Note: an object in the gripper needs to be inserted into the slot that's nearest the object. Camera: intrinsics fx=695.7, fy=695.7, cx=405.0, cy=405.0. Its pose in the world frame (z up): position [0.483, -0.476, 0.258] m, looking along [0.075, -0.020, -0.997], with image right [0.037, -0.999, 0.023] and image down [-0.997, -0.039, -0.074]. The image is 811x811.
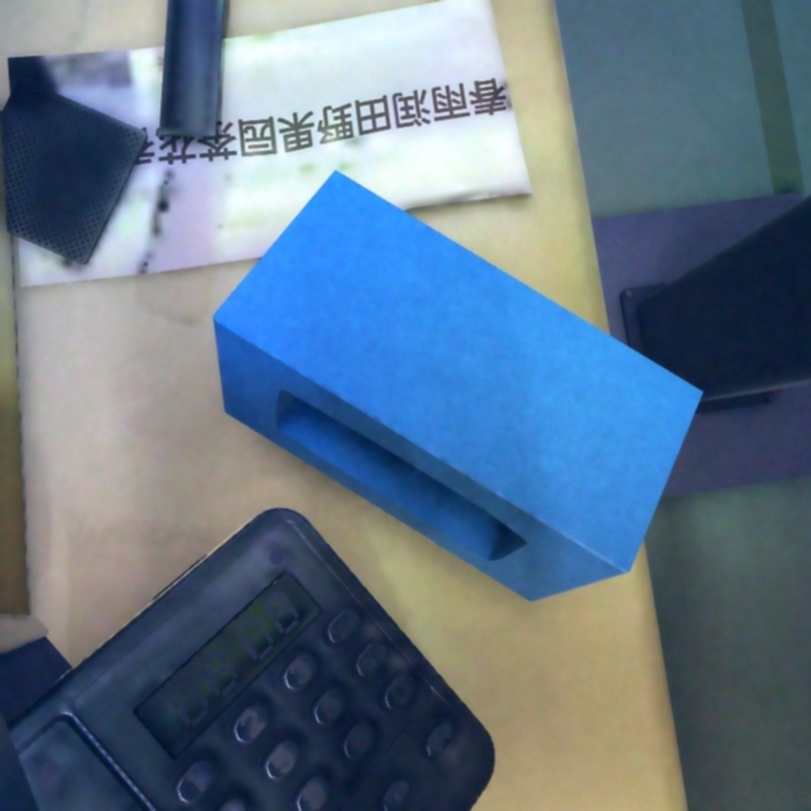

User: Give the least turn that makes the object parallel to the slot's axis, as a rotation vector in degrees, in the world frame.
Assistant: [0, -10, 13]
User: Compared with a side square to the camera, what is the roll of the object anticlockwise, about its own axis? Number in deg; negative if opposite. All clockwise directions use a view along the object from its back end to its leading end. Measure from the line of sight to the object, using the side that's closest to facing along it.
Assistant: -13
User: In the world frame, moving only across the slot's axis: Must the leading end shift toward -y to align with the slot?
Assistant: no
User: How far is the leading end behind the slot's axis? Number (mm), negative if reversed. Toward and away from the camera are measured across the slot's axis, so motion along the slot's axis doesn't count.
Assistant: -18.5
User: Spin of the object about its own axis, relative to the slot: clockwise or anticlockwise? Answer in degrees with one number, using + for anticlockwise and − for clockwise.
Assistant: -11
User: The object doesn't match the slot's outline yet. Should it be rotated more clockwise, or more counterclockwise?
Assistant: It should be rotated more counterclockwise.
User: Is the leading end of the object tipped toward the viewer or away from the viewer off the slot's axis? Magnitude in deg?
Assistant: away, 10°
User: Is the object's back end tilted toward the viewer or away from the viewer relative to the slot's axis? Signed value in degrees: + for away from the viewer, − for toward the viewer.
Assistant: -10
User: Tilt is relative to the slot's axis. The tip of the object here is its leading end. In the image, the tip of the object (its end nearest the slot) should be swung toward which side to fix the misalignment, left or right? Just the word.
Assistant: left
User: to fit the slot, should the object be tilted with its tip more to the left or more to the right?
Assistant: left
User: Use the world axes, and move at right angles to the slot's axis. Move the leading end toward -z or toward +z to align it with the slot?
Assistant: -z
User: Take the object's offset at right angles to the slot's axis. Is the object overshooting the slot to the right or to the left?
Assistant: right
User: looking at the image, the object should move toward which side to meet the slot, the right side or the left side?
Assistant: the left side
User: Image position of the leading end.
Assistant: (375, 627)
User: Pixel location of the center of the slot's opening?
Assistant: (393, 479)
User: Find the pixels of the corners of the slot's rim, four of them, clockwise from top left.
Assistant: (278, 382), (535, 541), (492, 563), (275, 428)
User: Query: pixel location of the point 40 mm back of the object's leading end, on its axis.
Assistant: (230, 785)
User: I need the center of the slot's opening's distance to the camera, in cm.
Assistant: 18.3 cm
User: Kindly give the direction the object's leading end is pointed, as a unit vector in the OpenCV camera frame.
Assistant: [0.64, -0.55, 0.54]
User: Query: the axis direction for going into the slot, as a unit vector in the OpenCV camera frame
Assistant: [0.49, -0.77, 0.41]
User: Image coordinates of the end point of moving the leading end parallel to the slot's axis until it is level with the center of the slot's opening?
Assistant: (454, 486)
